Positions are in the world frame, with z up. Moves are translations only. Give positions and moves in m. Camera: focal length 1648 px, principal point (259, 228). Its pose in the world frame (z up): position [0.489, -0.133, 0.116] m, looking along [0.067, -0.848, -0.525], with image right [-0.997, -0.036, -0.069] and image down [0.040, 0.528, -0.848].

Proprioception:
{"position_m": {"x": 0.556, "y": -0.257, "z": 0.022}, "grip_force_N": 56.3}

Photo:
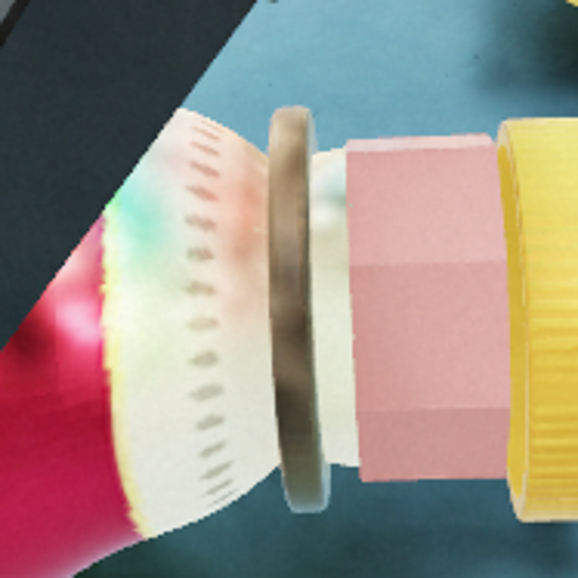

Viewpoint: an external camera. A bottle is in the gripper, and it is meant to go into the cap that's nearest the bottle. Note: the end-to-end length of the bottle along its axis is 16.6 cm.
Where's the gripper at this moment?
{"x": 0.556, "y": -0.257, "z": 0.022}

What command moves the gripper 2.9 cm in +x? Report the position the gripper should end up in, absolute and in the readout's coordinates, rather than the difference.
{"x": 0.585, "y": -0.257, "z": 0.022}
